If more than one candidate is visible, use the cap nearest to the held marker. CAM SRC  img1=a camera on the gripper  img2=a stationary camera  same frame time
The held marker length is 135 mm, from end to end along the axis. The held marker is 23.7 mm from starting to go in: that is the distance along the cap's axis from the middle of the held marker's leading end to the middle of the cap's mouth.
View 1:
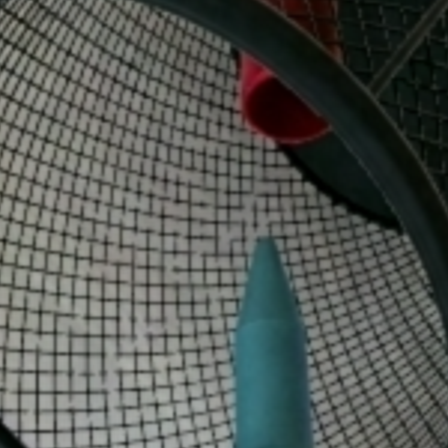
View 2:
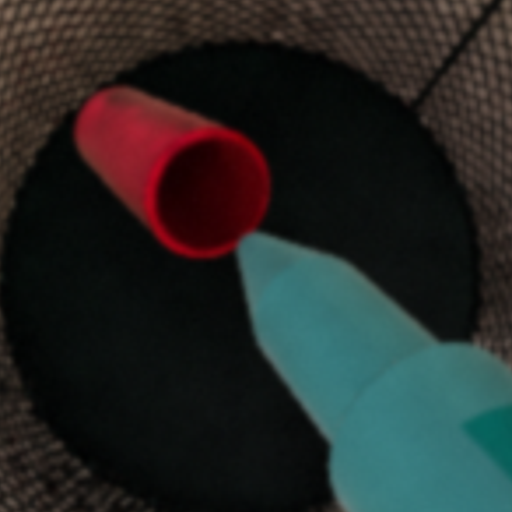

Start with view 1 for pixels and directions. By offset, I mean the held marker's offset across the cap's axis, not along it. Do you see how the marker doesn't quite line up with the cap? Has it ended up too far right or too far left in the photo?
It's ended up too far left.
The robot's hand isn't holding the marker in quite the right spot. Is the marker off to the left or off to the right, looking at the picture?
It's off to the left.
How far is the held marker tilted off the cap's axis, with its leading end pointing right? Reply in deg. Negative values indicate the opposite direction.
-1
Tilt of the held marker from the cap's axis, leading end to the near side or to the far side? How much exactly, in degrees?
7° to the near side
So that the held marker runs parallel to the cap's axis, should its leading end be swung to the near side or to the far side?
Far side
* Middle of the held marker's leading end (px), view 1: [265, 241]
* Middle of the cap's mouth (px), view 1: [292, 107]
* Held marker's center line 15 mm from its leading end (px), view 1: [269, 335]
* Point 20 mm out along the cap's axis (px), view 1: [296, 218]
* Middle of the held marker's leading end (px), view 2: [250, 245]
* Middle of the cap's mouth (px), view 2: [210, 195]
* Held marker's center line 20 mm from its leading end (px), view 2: [335, 339]
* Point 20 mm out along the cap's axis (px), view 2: [276, 241]
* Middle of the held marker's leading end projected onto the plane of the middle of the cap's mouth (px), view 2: [174, 189]
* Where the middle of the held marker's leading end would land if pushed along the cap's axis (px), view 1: [262, 109]
